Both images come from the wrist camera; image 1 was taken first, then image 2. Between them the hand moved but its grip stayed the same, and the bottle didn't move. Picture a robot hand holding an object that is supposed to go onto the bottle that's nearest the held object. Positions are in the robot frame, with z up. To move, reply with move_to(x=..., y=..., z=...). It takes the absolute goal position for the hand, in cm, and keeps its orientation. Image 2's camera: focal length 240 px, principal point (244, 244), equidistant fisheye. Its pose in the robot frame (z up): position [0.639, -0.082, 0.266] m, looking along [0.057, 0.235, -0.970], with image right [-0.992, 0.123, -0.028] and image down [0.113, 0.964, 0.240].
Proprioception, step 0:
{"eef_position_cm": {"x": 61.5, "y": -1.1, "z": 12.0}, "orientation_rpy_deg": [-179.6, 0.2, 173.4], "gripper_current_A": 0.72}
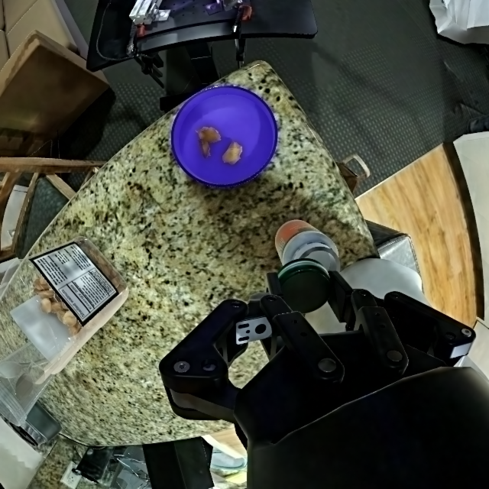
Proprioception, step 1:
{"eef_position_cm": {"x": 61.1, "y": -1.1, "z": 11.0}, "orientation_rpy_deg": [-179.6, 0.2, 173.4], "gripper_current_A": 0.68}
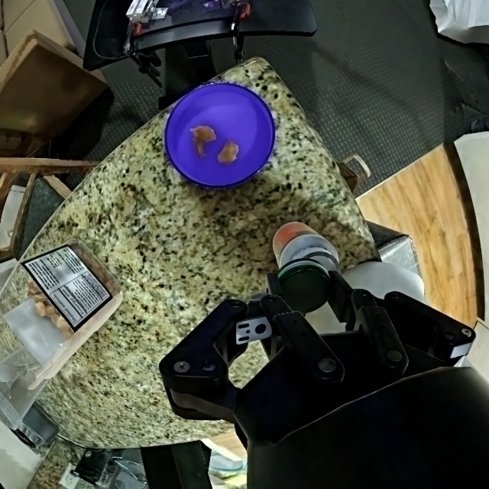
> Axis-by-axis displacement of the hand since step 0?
{"x": -0.4, "y": 0.0, "z": -1.0}
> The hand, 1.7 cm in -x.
move_to(x=59.4, y=-1.1, z=11.0)
